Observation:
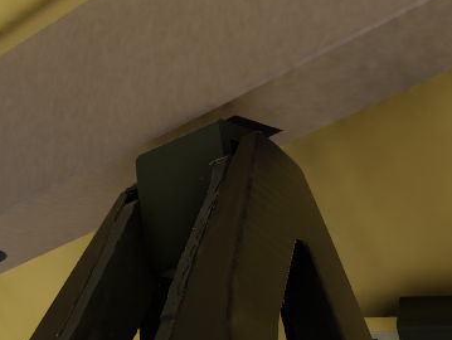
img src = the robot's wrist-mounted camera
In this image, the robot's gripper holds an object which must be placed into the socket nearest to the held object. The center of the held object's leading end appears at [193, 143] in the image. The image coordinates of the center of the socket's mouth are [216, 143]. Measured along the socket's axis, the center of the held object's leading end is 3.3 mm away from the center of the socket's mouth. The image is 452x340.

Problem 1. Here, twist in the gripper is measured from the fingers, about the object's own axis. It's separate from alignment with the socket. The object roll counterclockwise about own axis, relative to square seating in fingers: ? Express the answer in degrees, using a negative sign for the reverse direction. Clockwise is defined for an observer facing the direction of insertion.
1.4
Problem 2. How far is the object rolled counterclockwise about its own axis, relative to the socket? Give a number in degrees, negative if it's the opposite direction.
-5.4
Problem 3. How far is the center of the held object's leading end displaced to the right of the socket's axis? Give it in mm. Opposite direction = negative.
-3.5
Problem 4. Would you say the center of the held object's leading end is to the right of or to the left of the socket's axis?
left
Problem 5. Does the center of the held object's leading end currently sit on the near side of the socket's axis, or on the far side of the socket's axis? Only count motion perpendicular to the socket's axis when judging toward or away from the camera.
near side
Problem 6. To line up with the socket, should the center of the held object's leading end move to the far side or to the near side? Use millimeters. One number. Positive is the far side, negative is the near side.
9.8
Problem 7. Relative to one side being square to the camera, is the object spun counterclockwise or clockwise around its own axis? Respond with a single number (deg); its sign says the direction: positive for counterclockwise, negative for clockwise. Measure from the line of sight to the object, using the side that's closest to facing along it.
35.3
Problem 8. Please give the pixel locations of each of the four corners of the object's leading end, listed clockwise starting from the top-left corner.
[131, 155], [217, 117], [255, 131], [171, 167]
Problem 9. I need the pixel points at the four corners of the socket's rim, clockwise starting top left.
[150, 157], [235, 115], [283, 130], [199, 169]
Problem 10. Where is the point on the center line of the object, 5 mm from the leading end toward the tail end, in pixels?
[198, 176]
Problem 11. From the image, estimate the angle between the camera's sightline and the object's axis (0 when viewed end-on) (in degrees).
69.3
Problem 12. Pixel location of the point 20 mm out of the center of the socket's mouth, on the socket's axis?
[234, 273]
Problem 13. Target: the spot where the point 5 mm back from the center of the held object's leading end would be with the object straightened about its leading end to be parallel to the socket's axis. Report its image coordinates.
[197, 176]
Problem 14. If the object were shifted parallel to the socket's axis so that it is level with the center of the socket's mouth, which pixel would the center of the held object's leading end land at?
[190, 122]
